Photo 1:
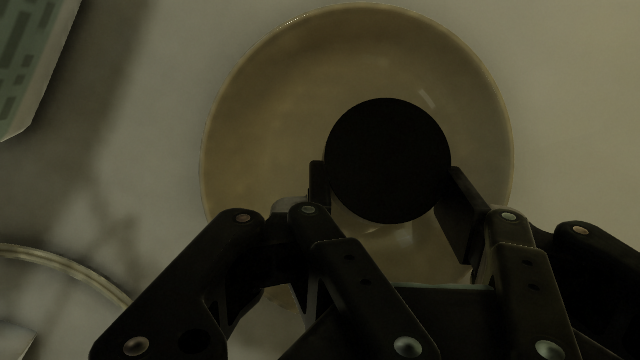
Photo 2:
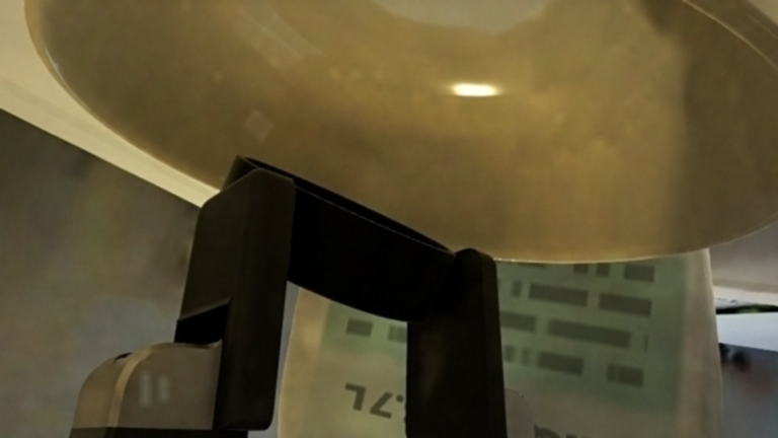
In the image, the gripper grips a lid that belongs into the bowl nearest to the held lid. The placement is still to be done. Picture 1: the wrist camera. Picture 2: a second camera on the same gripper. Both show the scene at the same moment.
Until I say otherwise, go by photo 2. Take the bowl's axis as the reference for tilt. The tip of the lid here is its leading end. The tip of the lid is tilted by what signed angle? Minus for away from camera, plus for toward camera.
+17°

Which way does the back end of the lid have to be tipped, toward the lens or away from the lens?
Toward the lens

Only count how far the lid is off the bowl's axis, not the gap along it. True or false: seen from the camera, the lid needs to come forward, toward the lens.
True

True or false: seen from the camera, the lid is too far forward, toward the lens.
False

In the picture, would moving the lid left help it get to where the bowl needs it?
No

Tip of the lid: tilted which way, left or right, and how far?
12° to the right

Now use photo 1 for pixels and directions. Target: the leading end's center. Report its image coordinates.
(380, 166)

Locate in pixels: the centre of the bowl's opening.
(360, 176)

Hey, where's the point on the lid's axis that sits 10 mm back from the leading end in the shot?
(385, 161)

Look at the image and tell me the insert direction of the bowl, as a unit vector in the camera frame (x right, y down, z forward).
[-0.06, -0.22, 0.97]

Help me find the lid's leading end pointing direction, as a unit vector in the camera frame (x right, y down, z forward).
[-0.08, 0.14, 0.99]

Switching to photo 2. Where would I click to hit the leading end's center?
(349, 203)

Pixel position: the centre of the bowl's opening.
(399, 171)

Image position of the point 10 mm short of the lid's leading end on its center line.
(329, 247)

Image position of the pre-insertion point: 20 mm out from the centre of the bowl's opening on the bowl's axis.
(380, 264)

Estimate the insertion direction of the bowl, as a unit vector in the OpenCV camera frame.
[0.20, -0.95, 0.25]

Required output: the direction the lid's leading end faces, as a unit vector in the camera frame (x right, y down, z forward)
[0.42, -0.91, -0.04]

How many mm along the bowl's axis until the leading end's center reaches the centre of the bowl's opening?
8.8 mm

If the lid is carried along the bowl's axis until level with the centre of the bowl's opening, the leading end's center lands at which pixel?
(358, 164)

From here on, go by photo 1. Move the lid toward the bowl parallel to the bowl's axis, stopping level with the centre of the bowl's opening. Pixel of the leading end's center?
(376, 162)
